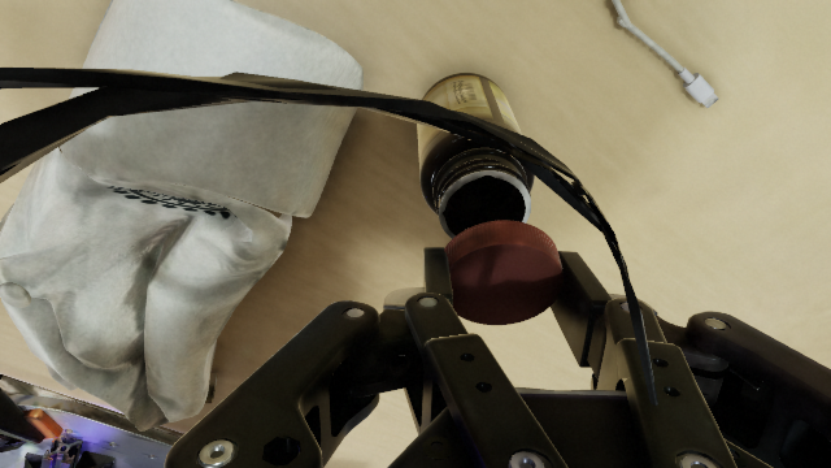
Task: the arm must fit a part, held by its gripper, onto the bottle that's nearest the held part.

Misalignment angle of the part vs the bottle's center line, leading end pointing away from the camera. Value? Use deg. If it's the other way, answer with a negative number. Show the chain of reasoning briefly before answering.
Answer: If it were straight, the part would be seen about 42° from end-on
It's seen about 46° from end-on
Its tail end leans 46 - 42 = 4° farther from the camera, so its leading end points closer to the camera
=> -4

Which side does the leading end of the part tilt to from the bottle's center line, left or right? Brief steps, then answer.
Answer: Leading end at [498, 264]
10 mm back along its center line: [501, 286]
If it were straight, that would be at [502, 284]
The difference has a component of 1.7 px left
At about 3.05 px/mm, that's 1.7 / 3.05 = 0.6 mm
Its tail end leans asin(0.6 / 10) = 3° that way, so its leading end points right
=> Right

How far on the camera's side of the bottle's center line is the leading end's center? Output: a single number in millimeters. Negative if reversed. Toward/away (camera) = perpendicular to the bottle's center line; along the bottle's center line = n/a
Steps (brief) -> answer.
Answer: Leading end at [498, 264], bottle at [484, 211]
Gap along the axis ≈ 23.0 mm
Pushed straight on, it lands at [488, 225]
Its miss has a component of 14.2 px farther from the camera
Scale that way ≈ 2.11 px/mm
Offset = 14.2 / 2.11 = 6.7 mm
=> -6.7

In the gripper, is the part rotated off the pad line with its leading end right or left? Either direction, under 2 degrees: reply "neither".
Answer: neither
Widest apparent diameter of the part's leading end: 120 px
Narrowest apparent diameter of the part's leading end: 82 px
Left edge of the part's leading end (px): [440, 275]
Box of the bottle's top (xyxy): [438, 172, 530, 247]
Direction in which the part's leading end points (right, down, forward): [0.02, -0.67, 0.74]
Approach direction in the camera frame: [-0.02, -0.61, 0.79]
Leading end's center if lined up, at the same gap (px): [493, 250]
